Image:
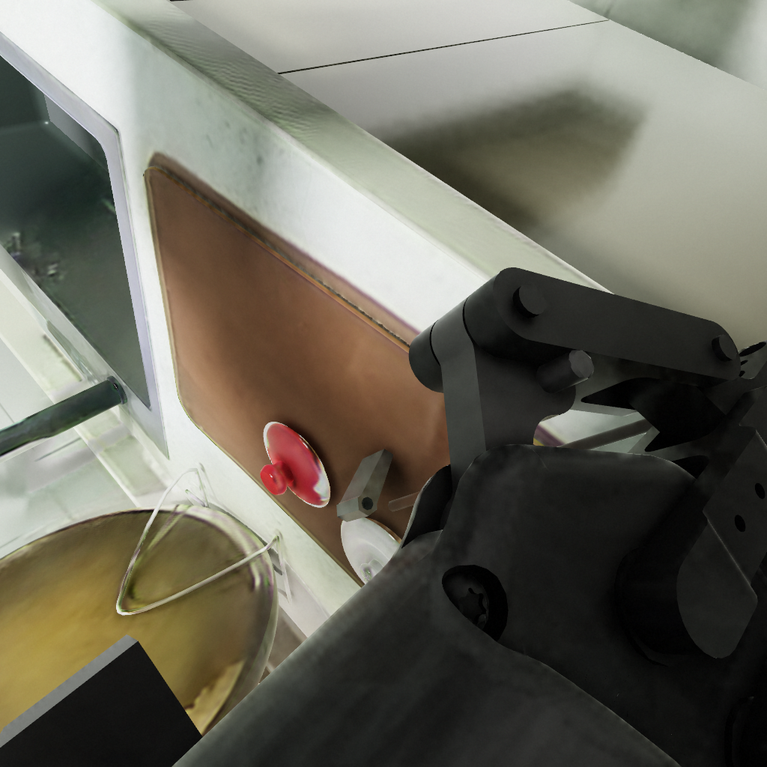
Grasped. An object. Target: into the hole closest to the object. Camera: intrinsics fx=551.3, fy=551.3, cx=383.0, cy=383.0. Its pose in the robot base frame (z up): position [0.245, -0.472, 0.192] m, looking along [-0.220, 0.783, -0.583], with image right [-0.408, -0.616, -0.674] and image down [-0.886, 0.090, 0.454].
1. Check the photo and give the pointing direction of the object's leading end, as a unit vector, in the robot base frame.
[-0.28, 0.96, 0.00]

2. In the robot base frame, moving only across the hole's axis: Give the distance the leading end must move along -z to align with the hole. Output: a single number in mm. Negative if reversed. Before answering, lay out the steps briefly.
Move down in the image ≈ -5.6 mm, along [-0.90, -0.25, 0.35]
Move farther from the camera ≈ -5.0 mm, along [-0.34, -0.09, -0.94]
z: -5.6 × 0.35 + -5.0 × -0.94 = 2.7 mm
Answer: -2.7

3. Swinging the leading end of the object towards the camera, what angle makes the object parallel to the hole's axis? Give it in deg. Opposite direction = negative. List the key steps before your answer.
If it were straight, the object would be seen about 31° from end-on
It's seen about 31° from end-on
Its tail end leans 31 - 31 = 0°
Answer: 0

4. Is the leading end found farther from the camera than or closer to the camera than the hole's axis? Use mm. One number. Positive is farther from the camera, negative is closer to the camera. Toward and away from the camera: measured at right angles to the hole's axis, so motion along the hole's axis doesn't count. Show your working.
Leading end at (391,506), hole at (367,503)
Gap along the axis ≈ 16.8 mm
Pushed straight in, it lands at (377,510)
Its miss has a component of 7.3 px farther from the camera
Scale that way ≈ 1.47 px/mm
Offset = 7.3 / 1.47 = 5.0 mm
Answer: 5.0

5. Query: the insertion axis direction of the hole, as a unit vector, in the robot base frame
[-0.27, 0.96, 0.00]

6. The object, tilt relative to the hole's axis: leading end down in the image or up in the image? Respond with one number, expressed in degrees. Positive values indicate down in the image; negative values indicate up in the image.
1

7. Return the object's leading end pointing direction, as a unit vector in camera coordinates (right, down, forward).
[-0.48, 0.34, 0.81]

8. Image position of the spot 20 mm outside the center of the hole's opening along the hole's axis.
(383,498)

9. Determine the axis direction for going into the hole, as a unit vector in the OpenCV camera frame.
[-0.48, 0.32, 0.81]

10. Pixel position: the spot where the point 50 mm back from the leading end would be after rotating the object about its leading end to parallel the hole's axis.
(440,492)
